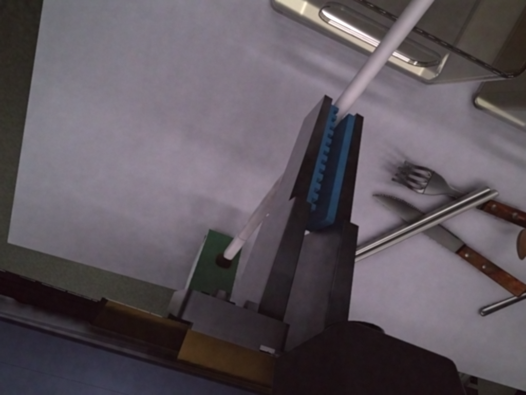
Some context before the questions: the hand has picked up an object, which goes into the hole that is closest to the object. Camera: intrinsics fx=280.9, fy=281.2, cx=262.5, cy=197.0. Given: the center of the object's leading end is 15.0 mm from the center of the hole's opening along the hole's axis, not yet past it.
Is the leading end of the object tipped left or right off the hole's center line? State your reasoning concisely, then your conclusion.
Leading end at (228, 255)
50 mm back along its center line: (259, 214)
If it were straight, that would be at (253, 209)
The difference has a component of 7.3 px right
At about 1.69 px/mm, that's 7.3 / 1.69 = 4.3 mm
Its back end leans asin(4.3 / 50) = 5° that way, so its leading end points left
Final answer: Left
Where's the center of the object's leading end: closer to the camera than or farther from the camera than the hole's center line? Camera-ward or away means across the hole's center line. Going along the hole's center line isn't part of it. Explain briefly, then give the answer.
Leading end at (228, 255), hole at (223, 261)
Gap along the axis ≈ 15.0 mm
Pushed straight in, it lands at (222, 266)
Its miss has a component of 5.7 px closer to the camera
Scale that way ≈ 1.13 px/mm
Offset = 5.7 / 1.13 = 5.0 mm
Final answer: Closer
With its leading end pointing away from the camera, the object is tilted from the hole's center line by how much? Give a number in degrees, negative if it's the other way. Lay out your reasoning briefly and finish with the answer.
If it were straight, the object would be seen about 37° from end-on
It's seen about 36° from end-on
Its back end leans 37 - 36 = 1° closer to the camera, so its leading end points farther from the camera
Final answer: 1
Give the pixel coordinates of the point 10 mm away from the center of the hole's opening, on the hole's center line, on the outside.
(227, 253)
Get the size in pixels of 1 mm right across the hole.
1.3
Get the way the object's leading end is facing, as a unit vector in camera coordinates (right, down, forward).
[-0.45, 0.62, 0.65]
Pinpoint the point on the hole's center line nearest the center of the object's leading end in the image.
(230, 249)
